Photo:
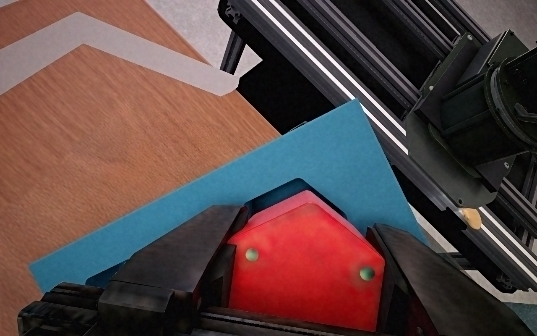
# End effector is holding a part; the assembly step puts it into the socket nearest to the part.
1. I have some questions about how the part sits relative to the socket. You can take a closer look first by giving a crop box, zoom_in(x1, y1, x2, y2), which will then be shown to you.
zoom_in(150, 96, 390, 336)
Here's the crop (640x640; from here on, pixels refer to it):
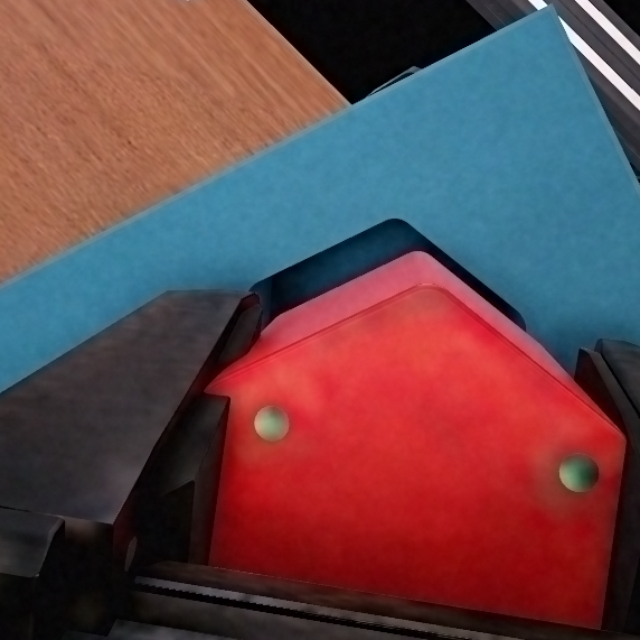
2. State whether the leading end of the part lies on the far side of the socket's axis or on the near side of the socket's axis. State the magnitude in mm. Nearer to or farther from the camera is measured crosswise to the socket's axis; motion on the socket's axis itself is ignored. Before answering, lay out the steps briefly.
Leading end at [403, 411], socket at [381, 379]
Gap along the axis ≈ 6.1 mm
Pushed straight in, it lands at [403, 396]
Its miss has a component of 15.1 px to the far side
Scale that way ≈ 6.64 px/mm
Offset = 15.1 / 6.64 = 2.3 mm
Answer: far side, 2.3 mm
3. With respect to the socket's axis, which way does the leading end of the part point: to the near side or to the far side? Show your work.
Leading end at [403, 411]
30 mm back along its center line: [404, 497]
If it were straight, that would be at [403, 525]
The difference has a component of 27.7 px to the near side
At about 9.6 px/mm, that's 27.7 / 9.6 = 2.9 mm
Its back end leans asin(2.9 / 30) = 6° that way, so its leading end points to the far side
Answer: far side
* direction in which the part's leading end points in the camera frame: [0.11, 0.00, 0.99]
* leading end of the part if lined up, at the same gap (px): [380, 394]
